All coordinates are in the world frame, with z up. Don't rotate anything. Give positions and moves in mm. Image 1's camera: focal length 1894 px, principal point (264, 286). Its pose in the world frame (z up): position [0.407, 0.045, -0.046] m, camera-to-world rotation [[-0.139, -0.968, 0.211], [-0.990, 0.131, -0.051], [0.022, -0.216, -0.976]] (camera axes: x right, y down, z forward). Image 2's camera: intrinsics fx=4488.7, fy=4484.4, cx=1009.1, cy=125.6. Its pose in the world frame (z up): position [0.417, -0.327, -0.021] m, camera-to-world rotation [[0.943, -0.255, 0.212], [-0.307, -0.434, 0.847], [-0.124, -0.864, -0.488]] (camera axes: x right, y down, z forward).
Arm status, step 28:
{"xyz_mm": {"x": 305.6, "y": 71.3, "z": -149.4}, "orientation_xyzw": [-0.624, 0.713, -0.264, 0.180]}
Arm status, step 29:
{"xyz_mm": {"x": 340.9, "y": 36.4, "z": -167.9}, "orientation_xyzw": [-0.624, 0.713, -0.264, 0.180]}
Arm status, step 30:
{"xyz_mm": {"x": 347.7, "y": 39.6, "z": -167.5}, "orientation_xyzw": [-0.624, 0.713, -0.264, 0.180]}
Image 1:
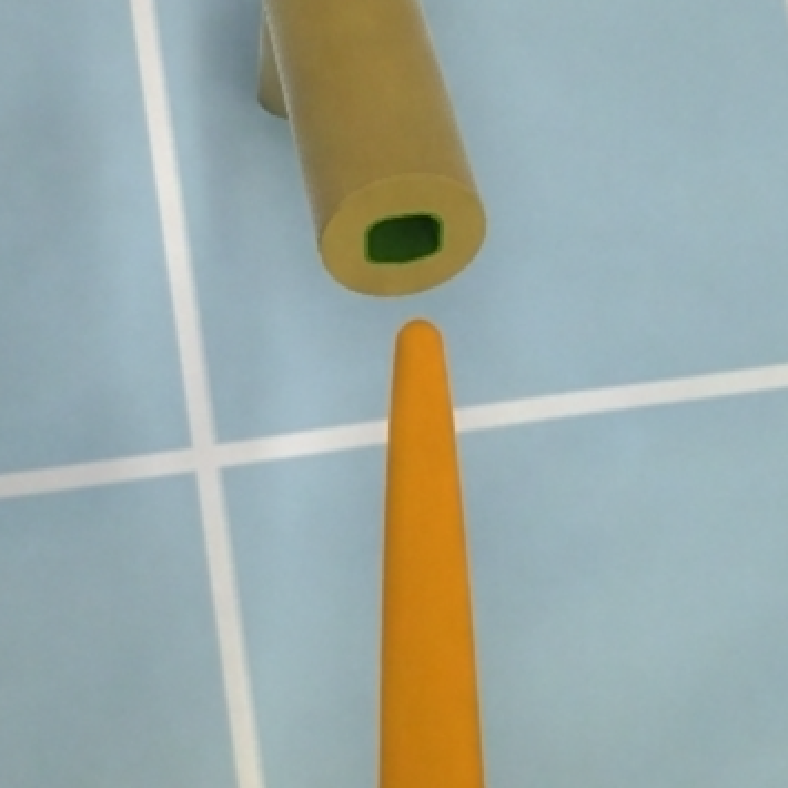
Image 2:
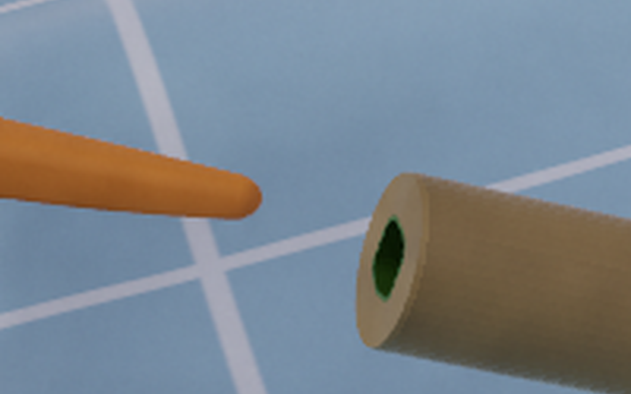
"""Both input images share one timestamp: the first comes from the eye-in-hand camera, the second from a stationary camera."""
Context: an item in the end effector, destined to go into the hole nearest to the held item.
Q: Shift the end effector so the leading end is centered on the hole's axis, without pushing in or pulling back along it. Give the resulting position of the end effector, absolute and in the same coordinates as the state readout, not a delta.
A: {"x": 346.5, "y": 38.5, "z": -169.7}
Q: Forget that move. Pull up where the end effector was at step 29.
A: {"x": 340.9, "y": 36.4, "z": -167.9}
